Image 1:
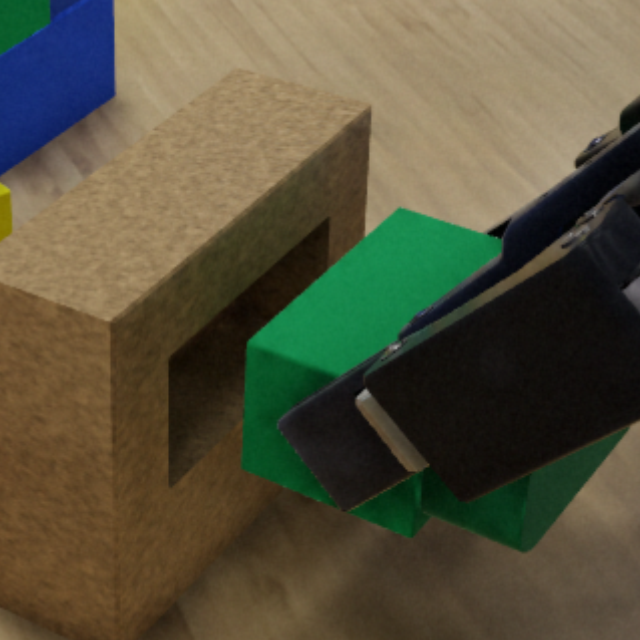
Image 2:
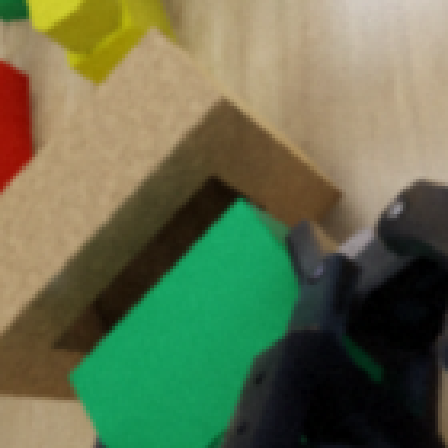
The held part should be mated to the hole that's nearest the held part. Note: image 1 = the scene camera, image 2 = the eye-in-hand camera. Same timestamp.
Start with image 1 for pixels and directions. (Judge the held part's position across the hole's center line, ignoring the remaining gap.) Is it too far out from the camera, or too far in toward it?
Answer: Too far in toward the camera, 1.5 mm.
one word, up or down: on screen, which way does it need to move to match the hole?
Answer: down
